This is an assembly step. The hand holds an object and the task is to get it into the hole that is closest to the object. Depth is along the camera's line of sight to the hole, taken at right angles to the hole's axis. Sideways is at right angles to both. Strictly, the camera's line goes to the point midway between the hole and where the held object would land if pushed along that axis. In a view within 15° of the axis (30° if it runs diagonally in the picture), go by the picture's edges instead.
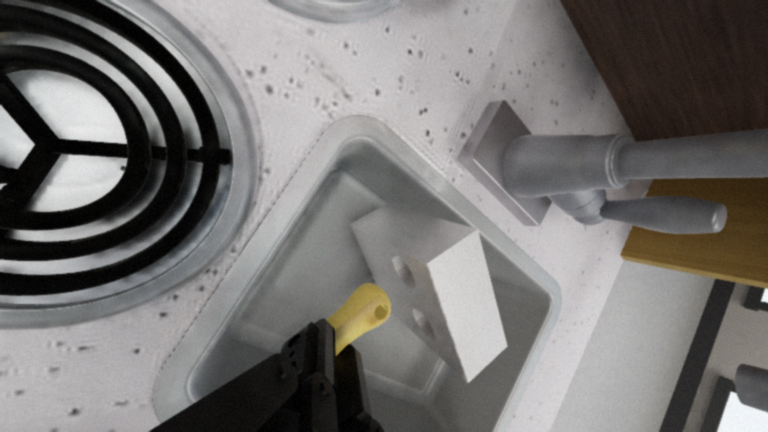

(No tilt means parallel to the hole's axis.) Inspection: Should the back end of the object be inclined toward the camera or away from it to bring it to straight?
The back end should be inclined 5° toward the camera.
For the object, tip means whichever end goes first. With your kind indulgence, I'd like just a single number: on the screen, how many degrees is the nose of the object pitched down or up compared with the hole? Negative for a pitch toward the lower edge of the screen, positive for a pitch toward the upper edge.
+5°
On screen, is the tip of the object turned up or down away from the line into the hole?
up
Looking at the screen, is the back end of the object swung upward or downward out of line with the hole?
downward
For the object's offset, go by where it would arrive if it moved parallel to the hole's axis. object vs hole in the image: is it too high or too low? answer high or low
low
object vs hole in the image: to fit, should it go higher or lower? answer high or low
high
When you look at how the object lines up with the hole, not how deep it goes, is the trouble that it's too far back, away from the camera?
No
